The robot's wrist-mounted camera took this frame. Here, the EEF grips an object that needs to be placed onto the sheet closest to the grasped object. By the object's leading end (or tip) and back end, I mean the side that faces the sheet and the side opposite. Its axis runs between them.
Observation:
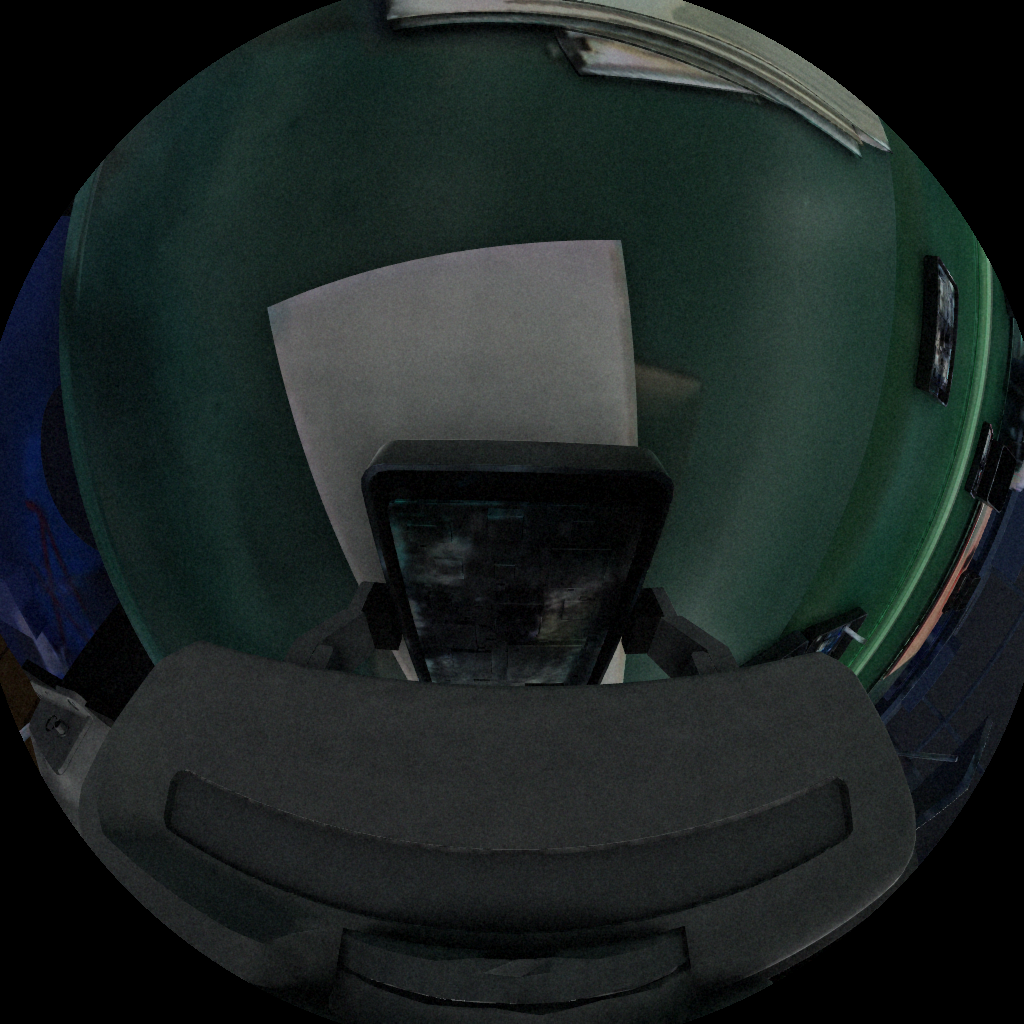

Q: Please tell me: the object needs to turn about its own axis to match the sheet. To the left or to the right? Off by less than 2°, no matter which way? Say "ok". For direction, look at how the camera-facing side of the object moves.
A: Left
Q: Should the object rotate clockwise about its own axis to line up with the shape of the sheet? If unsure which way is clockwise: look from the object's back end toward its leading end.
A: No
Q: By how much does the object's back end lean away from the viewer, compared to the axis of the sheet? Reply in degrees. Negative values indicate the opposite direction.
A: 8
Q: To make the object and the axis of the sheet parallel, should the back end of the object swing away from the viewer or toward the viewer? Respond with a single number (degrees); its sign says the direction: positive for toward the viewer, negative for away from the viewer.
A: 8
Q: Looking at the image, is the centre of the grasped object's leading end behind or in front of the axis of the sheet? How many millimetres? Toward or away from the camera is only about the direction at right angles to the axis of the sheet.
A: In front, 8 mm
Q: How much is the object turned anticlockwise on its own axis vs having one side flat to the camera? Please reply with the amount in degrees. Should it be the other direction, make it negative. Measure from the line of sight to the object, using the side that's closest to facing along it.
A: -1
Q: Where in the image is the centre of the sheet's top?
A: (503, 581)
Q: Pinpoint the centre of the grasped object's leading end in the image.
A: (512, 592)
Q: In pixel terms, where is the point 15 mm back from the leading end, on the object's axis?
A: (512, 626)
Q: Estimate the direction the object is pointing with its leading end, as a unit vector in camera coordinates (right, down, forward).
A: [0.01, -0.60, 0.80]
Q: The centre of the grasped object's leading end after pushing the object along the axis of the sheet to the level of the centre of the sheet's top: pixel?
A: (505, 565)
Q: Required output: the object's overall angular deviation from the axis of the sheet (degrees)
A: 14°
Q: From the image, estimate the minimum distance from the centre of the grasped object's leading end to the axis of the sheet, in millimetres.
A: 8 mm
